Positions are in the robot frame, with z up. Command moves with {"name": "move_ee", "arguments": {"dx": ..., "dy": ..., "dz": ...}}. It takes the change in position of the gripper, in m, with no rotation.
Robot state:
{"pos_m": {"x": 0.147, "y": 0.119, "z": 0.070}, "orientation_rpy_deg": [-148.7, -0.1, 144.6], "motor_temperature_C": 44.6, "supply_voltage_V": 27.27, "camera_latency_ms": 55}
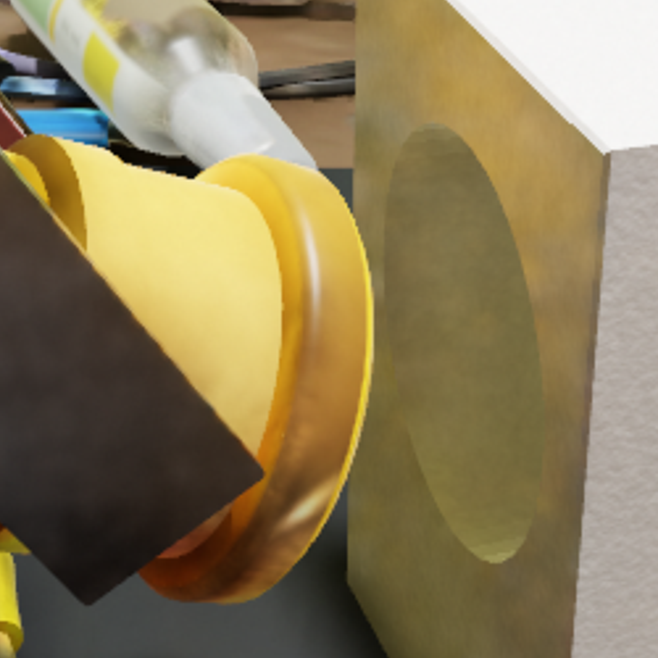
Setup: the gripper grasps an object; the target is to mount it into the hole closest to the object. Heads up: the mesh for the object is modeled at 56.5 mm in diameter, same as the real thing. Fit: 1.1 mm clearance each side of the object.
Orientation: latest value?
[-148.7, -0.1, 144.6]
